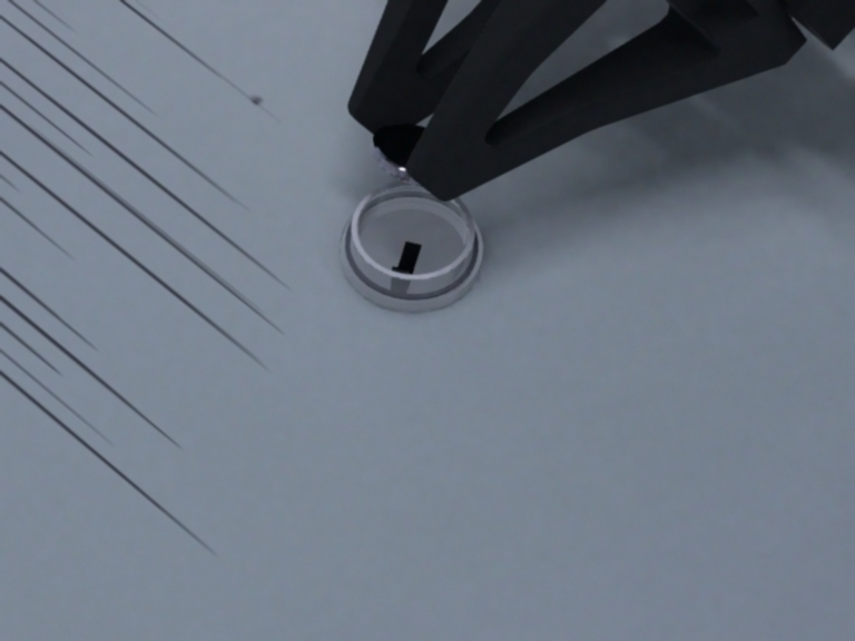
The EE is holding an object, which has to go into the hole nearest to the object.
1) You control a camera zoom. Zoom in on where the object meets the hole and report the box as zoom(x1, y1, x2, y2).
zoom(280, 90, 550, 360)
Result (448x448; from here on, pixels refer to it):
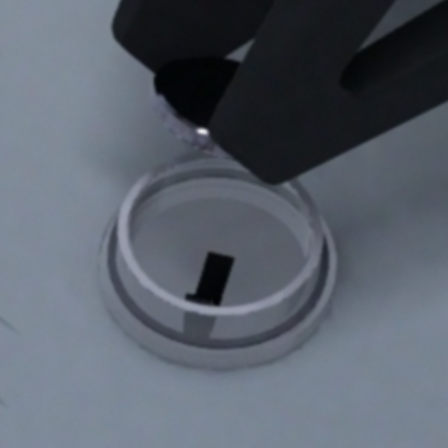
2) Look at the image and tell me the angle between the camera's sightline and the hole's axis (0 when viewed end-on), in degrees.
37 deg
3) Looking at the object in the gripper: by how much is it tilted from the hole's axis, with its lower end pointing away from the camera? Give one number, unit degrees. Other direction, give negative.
-22
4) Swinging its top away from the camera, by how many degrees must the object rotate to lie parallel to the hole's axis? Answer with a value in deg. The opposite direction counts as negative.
-22
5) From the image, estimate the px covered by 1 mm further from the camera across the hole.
6.5
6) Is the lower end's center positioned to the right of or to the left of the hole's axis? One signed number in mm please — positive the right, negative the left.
-0.2
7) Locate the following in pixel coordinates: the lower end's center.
[226, 121]
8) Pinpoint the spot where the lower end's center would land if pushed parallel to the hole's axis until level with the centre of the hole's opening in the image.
[218, 230]
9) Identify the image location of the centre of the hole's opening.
[220, 231]
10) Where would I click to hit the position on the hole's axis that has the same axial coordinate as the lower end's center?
[228, 122]
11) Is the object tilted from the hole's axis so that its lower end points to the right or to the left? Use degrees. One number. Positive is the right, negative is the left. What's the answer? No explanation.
-13
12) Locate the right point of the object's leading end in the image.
[306, 143]
